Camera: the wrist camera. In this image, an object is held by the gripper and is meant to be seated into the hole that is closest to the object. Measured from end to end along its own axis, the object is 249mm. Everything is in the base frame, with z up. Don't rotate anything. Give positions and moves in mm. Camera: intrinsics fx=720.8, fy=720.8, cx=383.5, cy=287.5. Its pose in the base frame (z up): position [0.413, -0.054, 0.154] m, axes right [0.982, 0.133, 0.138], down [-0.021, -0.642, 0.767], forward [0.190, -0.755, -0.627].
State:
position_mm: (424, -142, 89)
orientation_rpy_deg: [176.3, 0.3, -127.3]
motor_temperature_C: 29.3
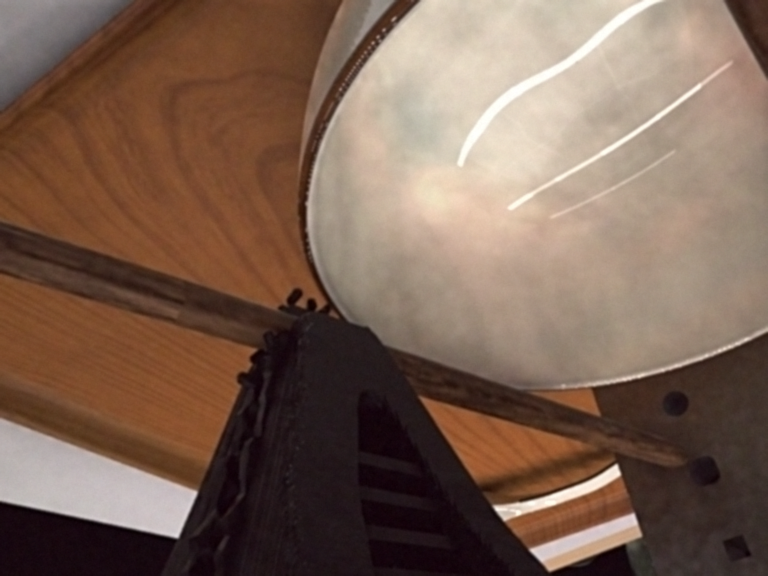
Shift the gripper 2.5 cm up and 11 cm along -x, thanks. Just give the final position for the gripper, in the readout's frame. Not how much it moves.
(314, -142, 114)
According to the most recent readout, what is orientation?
[176.3, 0.3, -127.3]
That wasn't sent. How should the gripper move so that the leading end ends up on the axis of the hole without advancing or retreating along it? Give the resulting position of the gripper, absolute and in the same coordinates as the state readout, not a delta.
(426, -140, 93)
